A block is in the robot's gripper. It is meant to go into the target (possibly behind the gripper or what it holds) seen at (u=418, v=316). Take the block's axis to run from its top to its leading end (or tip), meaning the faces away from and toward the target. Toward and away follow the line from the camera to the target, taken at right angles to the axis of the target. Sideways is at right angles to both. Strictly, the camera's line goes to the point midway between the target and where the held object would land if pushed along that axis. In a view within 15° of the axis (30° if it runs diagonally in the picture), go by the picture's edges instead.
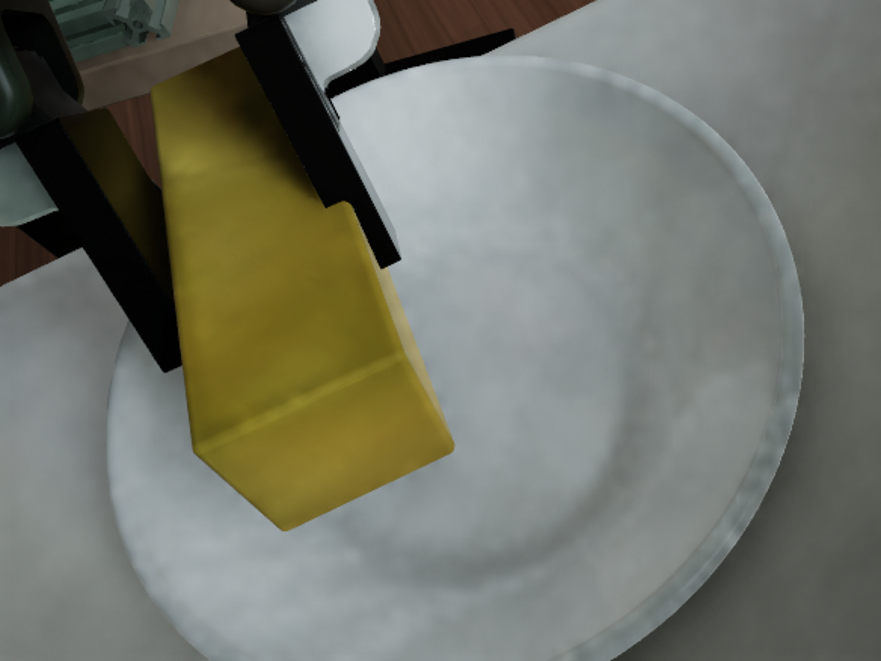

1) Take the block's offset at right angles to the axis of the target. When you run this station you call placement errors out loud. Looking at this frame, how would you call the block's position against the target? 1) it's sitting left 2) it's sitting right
1
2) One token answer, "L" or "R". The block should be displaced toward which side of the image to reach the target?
R
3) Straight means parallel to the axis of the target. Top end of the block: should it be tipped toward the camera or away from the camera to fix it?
toward
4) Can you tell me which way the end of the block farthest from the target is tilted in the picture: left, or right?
Right
